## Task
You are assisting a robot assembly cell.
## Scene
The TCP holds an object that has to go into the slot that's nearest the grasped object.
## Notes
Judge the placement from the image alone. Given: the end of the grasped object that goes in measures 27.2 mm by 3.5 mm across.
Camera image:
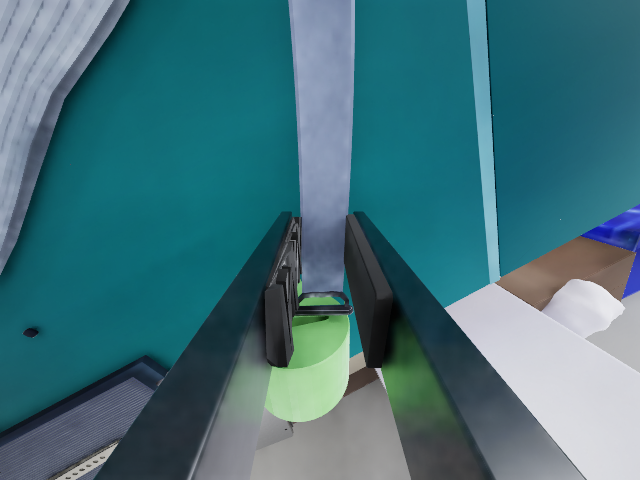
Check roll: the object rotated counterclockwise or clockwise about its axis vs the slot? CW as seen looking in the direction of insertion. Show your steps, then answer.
Across its leading end, its midline runs from [291, 315] to [352, 313]
Matched to the slot, that would run from [291, 320] to [350, 309]
So it's rolled about 13° clockwise
=> clockwise

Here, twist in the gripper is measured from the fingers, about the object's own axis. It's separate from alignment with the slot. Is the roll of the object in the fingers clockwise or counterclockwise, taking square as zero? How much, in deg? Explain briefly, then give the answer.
Across its leading end, its midline runs from [291, 315] to [352, 313]
Square in the fingers, that would run from [291, 316] to [352, 313]
So it's rolled about 1° clockwise
=> 1 degree clockwise

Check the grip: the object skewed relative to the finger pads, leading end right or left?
right
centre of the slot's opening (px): [297, 321]
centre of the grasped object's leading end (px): [321, 314]
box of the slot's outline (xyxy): [264, 312, 328, 331]
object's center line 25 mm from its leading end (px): [319, 264]
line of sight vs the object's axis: 48 degrees
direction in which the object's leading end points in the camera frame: [0.04, 0.91, 0.40]
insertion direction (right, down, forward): [0.04, 0.91, 0.41]
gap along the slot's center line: 3.0 mm
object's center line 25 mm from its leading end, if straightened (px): [319, 265]
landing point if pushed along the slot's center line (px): [322, 320]
